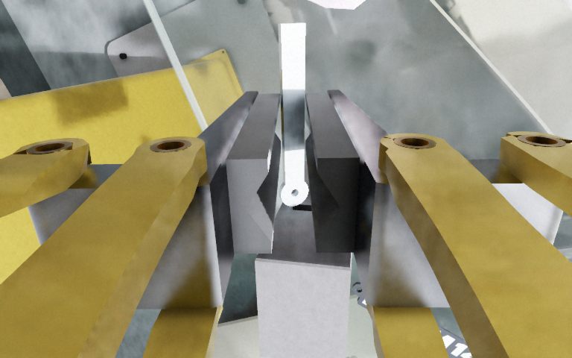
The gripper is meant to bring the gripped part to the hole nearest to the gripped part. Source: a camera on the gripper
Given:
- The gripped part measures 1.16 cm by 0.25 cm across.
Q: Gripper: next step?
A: Tilt the gripped part's back end 4° further from the camera, pivoting on its leading end. Turn it 33° clockwise, as seen from its back end. Move the gripped part 6.2 mm to the right and 2.8 mm nearer to the camera. Then push it straight in.
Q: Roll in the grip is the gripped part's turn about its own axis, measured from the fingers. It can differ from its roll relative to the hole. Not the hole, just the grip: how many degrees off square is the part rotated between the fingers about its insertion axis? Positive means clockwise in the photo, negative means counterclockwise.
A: -22°
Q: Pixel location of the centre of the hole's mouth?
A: (309, 208)
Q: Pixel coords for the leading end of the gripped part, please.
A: (293, 204)
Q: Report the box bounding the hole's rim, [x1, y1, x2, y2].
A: [290, 203, 328, 212]
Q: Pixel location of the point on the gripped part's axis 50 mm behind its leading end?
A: (292, 75)
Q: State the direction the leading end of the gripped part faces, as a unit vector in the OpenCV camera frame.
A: [0.02, 0.90, 0.44]
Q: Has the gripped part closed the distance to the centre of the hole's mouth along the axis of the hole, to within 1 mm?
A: Yes
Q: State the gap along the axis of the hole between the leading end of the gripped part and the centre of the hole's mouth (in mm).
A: 0.2 mm
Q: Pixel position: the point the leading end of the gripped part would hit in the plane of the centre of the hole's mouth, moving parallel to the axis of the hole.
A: (293, 204)
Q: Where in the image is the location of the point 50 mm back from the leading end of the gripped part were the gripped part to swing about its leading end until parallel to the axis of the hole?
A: (292, 74)
